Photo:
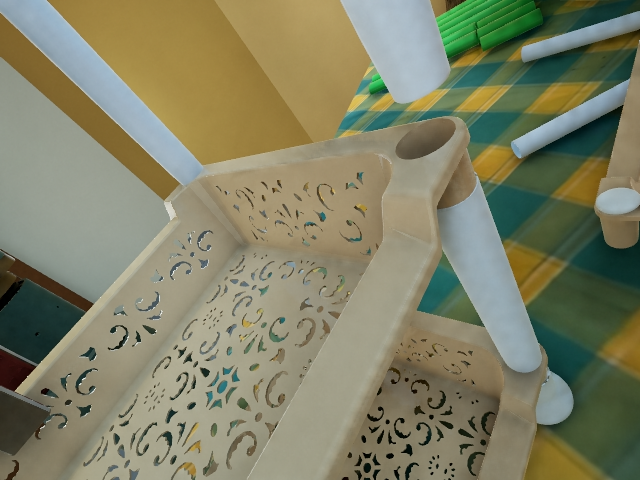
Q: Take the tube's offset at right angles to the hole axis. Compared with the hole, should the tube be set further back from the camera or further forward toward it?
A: Further forward
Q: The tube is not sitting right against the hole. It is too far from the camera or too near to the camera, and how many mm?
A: Too far from the camera, by 7 mm.
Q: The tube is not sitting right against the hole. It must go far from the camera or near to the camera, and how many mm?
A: Near to the camera, by 7 mm.
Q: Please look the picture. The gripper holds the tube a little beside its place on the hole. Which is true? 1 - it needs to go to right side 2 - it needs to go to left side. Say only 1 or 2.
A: 2
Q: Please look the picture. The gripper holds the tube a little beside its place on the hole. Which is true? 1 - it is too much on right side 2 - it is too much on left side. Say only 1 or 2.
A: 1
